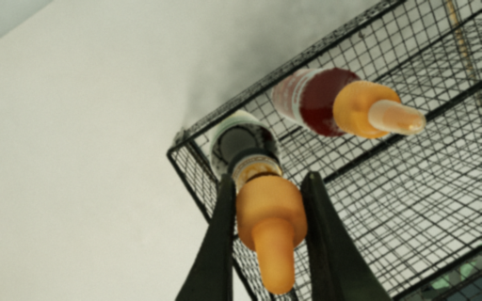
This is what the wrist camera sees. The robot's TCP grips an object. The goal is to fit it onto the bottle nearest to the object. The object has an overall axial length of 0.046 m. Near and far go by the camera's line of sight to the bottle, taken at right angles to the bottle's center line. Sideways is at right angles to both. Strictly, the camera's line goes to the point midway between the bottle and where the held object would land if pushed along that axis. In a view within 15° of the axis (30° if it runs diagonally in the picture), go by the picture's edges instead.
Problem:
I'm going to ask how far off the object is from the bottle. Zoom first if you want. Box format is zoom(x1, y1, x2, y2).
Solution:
zoom(170, 91, 380, 301)
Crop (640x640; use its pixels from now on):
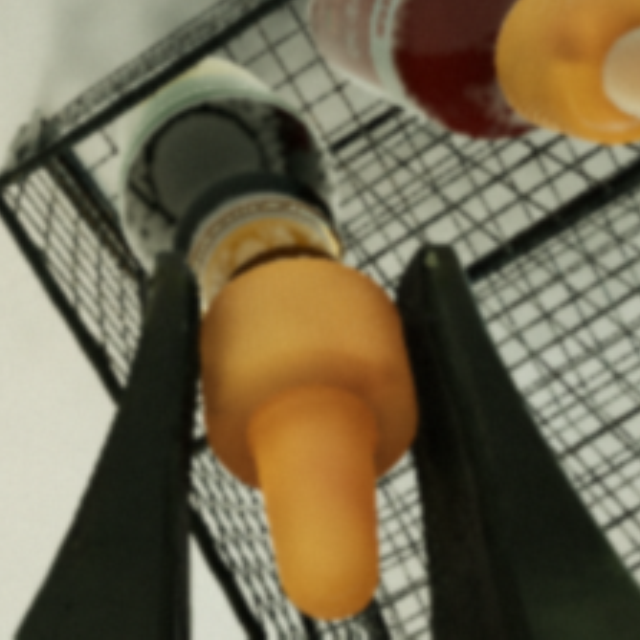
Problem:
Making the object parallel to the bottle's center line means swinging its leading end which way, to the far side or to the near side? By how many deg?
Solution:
far side, 9°
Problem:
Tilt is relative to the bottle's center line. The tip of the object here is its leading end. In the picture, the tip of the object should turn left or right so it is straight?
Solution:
left
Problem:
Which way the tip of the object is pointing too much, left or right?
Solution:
It points too much to the right.
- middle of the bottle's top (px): [288, 315]
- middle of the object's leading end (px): [299, 338]
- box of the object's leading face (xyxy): [199, 255, 401, 412]
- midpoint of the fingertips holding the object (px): [297, 271]
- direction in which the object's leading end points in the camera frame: [0.01, -0.49, 0.87]
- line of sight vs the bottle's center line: 28°
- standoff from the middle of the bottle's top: 9.6 mm
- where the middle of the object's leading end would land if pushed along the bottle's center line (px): [287, 313]
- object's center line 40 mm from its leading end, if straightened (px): [380, 498]
